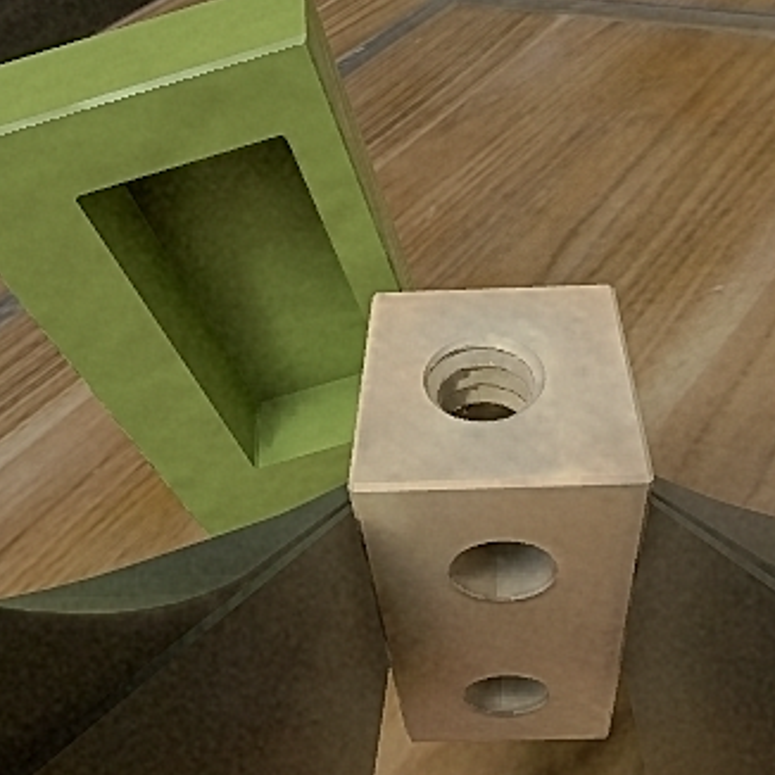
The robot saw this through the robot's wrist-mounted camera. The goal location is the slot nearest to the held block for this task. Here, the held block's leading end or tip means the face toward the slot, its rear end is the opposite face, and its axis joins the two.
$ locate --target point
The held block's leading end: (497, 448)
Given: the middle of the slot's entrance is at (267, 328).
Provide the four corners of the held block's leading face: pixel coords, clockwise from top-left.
(372, 290), (613, 281), (586, 559), (416, 564)

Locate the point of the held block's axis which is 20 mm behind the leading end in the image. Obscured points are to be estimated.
(502, 567)

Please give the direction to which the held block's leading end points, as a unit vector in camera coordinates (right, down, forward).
[-0.01, -0.68, 0.73]

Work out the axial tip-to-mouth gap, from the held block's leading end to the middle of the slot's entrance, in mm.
29 mm

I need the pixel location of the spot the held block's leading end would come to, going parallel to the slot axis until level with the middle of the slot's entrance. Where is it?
(466, 325)

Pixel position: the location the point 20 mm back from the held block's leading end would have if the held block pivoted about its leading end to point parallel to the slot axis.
(526, 562)

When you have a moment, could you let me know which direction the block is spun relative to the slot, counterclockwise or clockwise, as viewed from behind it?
Clockwise

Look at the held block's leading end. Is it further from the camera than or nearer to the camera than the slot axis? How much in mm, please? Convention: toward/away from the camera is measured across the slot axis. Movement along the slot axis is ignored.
further, 4 mm

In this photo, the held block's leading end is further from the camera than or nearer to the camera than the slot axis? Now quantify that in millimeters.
further, 4 mm

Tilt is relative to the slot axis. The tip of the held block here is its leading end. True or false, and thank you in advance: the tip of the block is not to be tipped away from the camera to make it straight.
False

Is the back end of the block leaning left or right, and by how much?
Left, 9°

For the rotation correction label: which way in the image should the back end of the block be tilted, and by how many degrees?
Right, 9°
